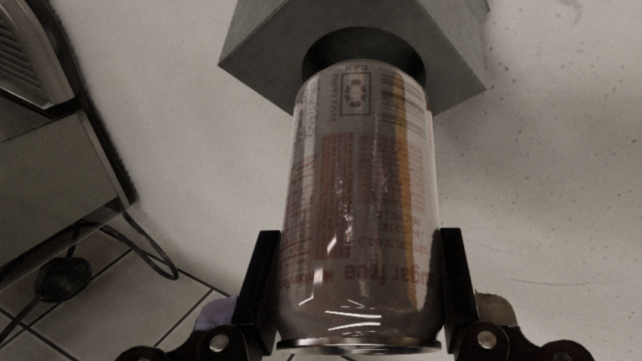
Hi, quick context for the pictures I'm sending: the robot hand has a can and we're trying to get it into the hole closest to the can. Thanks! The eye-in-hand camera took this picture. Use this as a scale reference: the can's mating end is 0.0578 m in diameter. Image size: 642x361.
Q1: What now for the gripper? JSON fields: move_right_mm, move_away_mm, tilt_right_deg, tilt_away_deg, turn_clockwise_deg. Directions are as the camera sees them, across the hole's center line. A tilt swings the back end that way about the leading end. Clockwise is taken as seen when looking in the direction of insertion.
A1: {"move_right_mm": -0.3, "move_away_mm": 6.8, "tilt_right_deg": -2, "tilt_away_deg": -4, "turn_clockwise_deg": 0}

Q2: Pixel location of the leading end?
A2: (363, 98)

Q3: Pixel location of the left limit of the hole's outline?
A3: (301, 76)

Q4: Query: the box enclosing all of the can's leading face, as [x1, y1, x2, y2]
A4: [309, 56, 417, 130]

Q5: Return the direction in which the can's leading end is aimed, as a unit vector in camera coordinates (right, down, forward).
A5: [-0.01, -0.92, 0.39]

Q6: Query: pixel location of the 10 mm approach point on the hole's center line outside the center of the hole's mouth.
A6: (363, 97)

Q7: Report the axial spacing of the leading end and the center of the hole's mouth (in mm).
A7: 16.7

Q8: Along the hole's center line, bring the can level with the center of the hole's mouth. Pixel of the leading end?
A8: (365, 70)

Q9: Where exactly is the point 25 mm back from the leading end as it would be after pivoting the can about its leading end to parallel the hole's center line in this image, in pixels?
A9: (360, 143)
